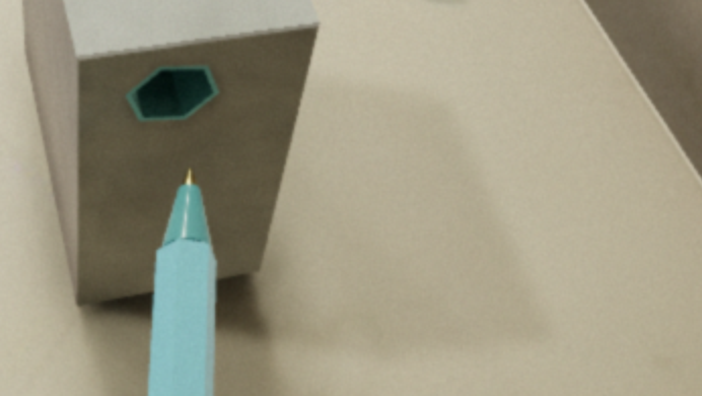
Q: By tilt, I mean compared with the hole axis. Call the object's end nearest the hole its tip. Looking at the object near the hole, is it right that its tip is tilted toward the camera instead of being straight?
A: No
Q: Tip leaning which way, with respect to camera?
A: Away from the camera.
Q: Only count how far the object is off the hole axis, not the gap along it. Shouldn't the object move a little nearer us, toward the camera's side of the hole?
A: No
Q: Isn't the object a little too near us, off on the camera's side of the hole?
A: Yes
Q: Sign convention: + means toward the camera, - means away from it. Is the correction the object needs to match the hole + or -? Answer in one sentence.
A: The correction is -.
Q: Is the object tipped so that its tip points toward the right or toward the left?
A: Its tip points toward the right.
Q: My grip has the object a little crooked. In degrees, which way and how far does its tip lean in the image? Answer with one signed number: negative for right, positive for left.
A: -14°
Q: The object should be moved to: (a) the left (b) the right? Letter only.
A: b
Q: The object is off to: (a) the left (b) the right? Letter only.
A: a
